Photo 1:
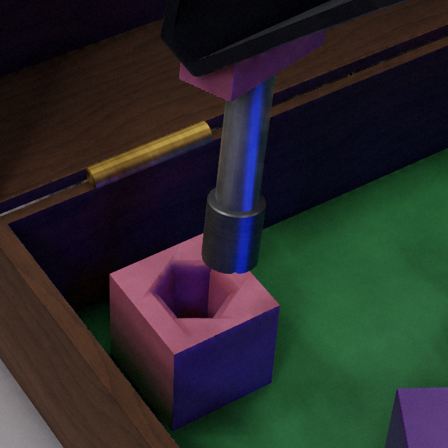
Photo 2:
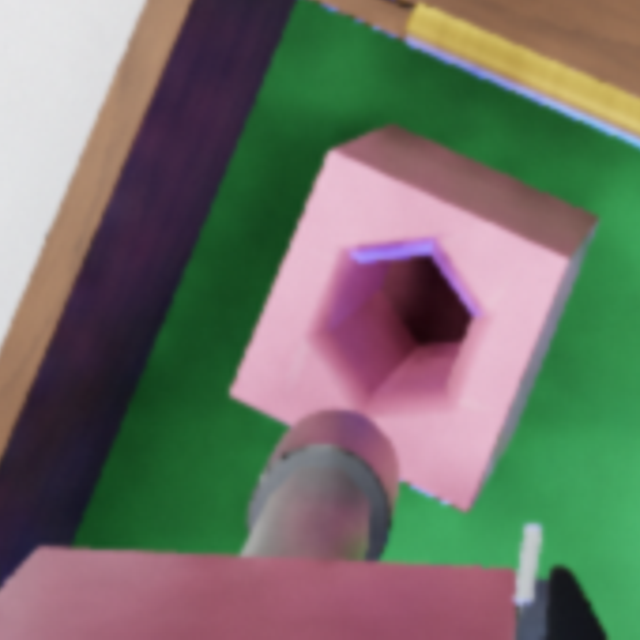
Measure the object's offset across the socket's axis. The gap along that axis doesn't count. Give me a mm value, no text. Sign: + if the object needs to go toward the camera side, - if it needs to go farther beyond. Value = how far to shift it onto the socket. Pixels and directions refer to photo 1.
-6

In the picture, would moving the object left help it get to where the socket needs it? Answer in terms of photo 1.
Yes

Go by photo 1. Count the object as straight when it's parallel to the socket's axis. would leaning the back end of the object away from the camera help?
no

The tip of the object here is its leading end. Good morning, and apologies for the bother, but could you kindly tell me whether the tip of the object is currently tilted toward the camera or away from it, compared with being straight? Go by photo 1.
Toward

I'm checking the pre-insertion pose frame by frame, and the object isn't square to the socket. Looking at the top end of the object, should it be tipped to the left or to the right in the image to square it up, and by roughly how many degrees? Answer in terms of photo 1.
To the left, about 3°

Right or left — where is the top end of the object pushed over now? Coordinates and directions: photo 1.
It is pushed over to the right.
